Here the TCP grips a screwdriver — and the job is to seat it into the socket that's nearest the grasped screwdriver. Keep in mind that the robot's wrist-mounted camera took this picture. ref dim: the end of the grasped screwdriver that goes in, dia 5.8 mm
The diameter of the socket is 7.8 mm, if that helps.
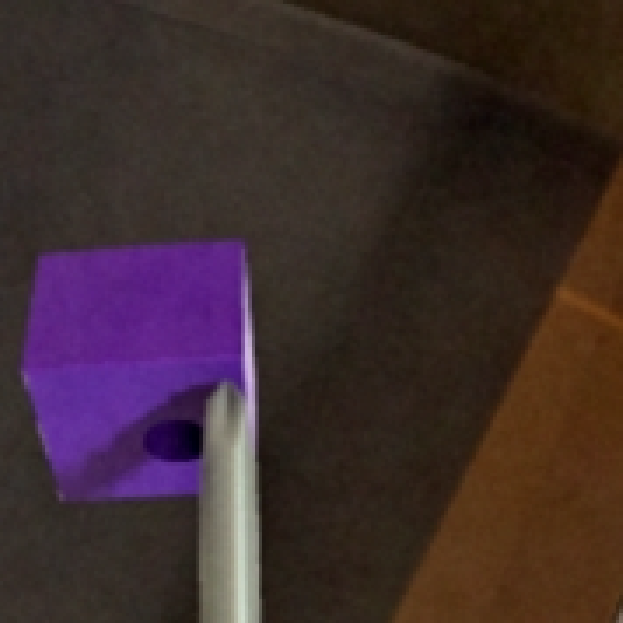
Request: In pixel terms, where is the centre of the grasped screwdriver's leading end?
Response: [227, 383]
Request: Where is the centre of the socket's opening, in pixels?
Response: [176, 441]
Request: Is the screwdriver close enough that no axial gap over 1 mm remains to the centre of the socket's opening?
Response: yes
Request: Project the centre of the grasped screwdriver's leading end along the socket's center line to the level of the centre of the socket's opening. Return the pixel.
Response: [227, 382]
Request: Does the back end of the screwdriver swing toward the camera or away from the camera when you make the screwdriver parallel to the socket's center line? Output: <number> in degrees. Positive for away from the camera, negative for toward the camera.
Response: -9
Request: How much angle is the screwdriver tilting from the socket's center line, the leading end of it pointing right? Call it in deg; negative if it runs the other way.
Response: -1
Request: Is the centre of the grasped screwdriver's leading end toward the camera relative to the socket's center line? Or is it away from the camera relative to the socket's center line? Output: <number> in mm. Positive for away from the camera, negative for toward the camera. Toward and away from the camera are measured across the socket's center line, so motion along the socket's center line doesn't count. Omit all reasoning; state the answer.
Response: -10
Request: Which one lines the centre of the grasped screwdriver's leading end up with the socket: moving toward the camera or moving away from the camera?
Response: away
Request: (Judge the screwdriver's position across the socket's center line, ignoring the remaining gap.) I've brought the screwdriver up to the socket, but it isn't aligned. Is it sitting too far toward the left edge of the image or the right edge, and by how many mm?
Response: The right edge, 6 mm
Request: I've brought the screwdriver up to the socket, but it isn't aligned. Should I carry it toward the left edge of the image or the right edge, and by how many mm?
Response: The left edge, 6 mm
